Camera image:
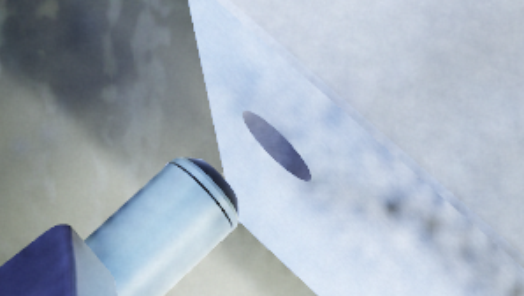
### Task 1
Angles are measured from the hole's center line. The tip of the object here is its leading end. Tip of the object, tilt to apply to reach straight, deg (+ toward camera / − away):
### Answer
3°
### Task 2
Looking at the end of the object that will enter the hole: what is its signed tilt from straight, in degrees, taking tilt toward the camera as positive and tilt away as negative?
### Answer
-3°
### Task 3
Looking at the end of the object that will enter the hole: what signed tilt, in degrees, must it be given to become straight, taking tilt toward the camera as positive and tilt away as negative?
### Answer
3°
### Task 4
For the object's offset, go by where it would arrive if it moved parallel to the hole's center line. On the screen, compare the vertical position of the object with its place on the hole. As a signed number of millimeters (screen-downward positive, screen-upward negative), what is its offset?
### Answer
-1.7 mm
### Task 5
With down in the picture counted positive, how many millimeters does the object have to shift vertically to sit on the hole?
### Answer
1.7 mm
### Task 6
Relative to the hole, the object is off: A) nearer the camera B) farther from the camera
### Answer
A
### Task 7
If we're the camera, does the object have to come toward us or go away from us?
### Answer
away from us
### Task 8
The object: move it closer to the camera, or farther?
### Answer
Farther
